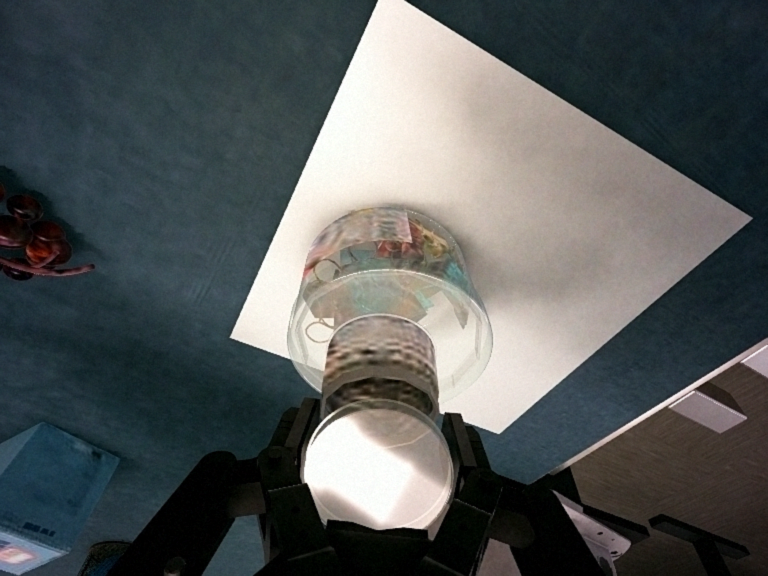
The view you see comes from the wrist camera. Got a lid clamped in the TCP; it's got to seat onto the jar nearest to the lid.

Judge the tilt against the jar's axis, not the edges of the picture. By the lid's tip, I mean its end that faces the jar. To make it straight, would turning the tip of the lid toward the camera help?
Yes
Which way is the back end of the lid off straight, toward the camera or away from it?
Toward the camera, by 27.0°.
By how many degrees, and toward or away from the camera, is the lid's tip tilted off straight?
27.0 degrees, away from the camera.
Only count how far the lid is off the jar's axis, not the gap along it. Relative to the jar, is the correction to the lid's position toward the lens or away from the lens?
Toward the lens
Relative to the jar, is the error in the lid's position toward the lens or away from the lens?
Away from the lens
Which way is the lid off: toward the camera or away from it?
Away from the camera, 2.7 mm.
